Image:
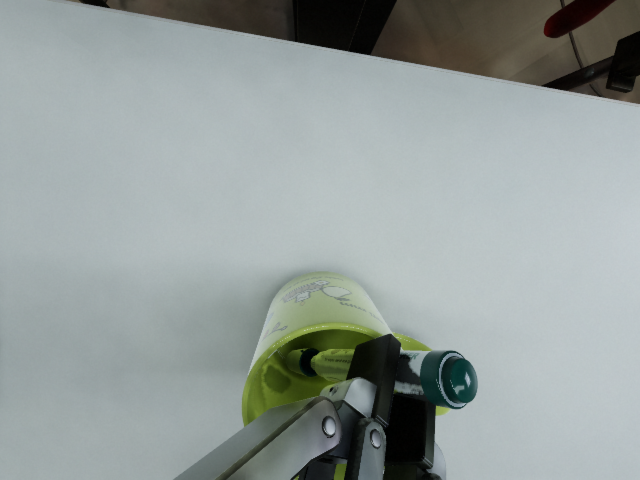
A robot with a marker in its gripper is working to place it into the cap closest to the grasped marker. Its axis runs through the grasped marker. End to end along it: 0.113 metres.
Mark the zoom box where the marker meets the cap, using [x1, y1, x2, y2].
[270, 330, 370, 430]
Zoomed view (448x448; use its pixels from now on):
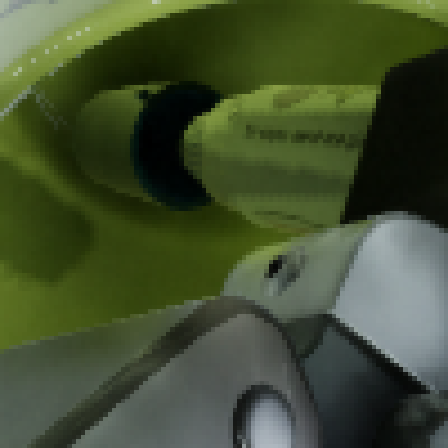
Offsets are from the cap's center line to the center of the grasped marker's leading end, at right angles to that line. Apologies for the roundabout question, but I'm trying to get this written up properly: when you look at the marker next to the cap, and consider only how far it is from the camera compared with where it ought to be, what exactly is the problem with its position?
It's too close to the camera
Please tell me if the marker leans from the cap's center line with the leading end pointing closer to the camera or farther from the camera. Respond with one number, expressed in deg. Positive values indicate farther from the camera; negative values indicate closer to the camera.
-5
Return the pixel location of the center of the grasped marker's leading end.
(184, 144)
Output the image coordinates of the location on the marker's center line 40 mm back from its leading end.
(344, 163)
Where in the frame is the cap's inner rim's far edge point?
(233, 149)
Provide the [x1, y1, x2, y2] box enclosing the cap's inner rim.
[139, 90, 233, 200]
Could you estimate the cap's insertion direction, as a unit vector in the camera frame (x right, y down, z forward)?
[-0.43, 0.29, 0.86]
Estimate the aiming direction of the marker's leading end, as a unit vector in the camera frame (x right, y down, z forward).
[-0.50, 0.26, 0.82]
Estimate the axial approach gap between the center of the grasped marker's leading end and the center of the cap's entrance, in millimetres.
6 mm
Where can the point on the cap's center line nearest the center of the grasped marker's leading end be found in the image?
(202, 146)
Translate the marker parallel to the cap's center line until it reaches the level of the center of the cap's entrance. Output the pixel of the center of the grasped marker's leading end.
(169, 143)
